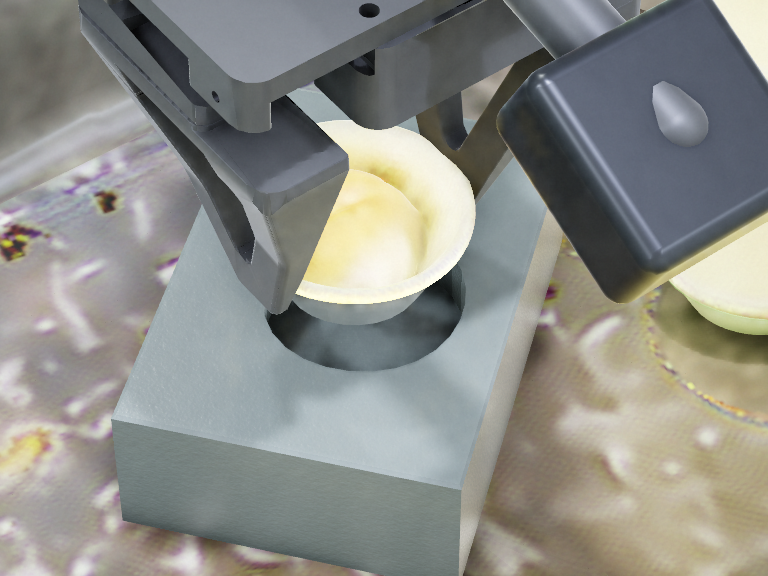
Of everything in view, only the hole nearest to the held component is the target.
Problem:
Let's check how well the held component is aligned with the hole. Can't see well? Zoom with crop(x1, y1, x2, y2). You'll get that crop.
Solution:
crop(150, 80, 610, 540)
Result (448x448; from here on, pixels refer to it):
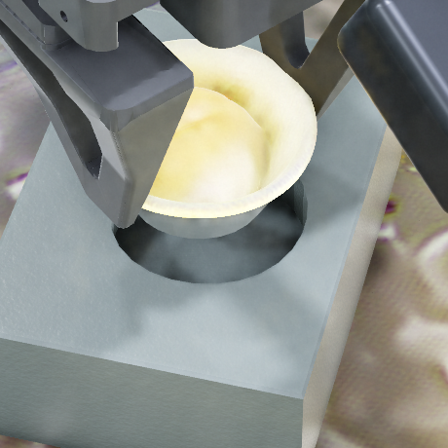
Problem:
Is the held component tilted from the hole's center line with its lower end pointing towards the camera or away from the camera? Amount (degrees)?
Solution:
Away, 0.8 degrees
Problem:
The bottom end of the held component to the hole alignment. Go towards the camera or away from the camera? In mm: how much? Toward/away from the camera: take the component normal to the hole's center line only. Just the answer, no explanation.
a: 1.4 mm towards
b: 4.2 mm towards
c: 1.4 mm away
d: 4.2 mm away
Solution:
b
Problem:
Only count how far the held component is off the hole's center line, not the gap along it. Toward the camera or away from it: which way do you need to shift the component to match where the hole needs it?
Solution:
Toward
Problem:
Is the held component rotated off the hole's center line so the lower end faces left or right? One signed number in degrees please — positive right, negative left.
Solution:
-0.9
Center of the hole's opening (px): [207, 207]
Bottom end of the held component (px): [198, 188]
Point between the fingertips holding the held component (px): [203, 158]
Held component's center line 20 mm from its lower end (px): [198, 128]
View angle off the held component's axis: 41.9 degrees
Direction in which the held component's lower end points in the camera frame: [-0.02, 0.66, 0.75]
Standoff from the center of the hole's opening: 2.3 mm
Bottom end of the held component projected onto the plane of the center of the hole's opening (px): [198, 194]
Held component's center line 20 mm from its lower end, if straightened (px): [197, 128]
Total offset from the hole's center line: 4.7 mm
